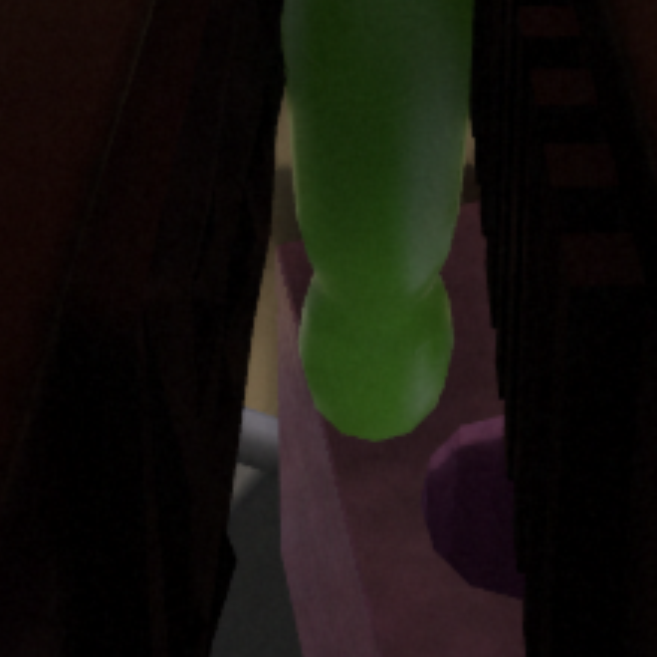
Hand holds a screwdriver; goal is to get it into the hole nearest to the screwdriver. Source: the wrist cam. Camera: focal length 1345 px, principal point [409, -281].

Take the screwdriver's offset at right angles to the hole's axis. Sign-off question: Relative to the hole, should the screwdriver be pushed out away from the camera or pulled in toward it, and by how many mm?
In toward the camera, 0.9 mm
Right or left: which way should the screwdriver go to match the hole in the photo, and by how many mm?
Right, 10.0 mm
